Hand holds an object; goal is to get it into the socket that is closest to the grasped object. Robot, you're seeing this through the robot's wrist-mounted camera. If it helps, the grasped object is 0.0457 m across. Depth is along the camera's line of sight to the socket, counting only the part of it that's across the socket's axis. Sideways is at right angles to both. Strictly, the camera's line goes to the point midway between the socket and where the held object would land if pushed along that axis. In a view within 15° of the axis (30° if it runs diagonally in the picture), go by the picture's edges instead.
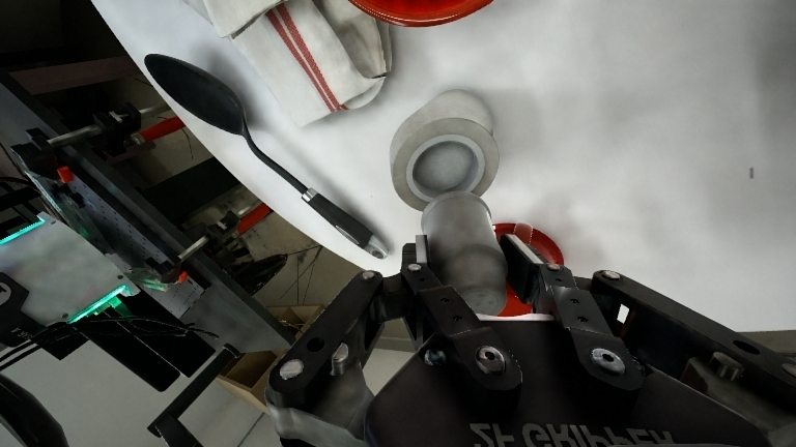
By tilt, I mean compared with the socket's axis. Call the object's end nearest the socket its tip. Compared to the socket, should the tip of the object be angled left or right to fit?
Left.
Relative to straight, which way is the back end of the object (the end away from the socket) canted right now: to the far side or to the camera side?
Camera side
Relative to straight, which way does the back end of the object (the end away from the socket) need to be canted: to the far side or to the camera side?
Far side
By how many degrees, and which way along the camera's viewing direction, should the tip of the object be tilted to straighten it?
10° toward the camera
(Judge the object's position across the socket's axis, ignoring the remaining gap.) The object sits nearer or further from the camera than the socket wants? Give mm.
Further, 18.9 mm.
